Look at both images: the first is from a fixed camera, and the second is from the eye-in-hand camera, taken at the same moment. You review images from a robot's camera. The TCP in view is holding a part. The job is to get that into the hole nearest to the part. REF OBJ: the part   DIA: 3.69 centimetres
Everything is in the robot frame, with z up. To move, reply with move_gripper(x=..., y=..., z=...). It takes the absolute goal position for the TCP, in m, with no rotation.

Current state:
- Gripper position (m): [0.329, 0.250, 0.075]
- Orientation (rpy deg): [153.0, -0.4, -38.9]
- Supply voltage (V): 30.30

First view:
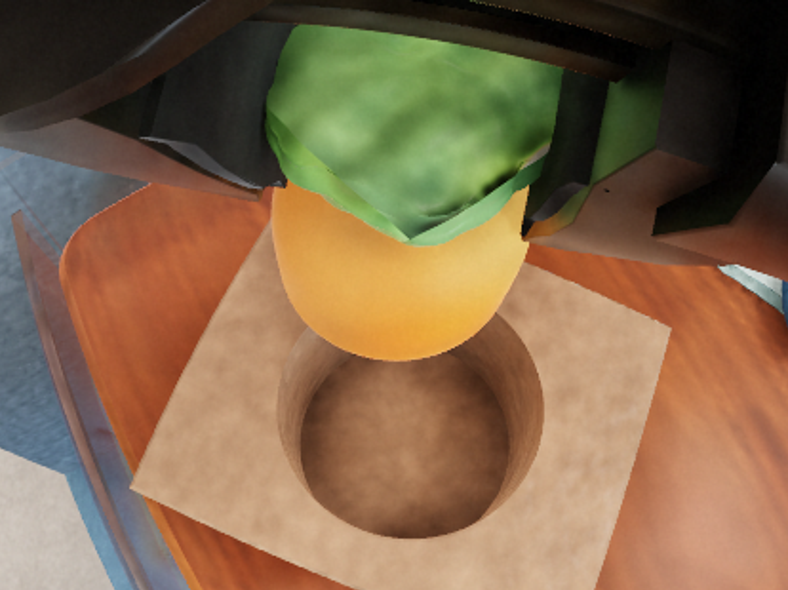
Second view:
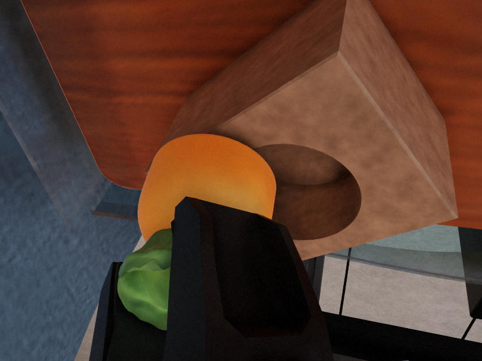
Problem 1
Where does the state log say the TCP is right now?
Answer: [0.329, 0.250, 0.075]
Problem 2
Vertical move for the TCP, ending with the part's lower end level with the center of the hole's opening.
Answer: move_gripper(x=0.329, y=0.250, z=0.070)
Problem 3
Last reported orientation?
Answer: [153.0, -0.4, -38.9]
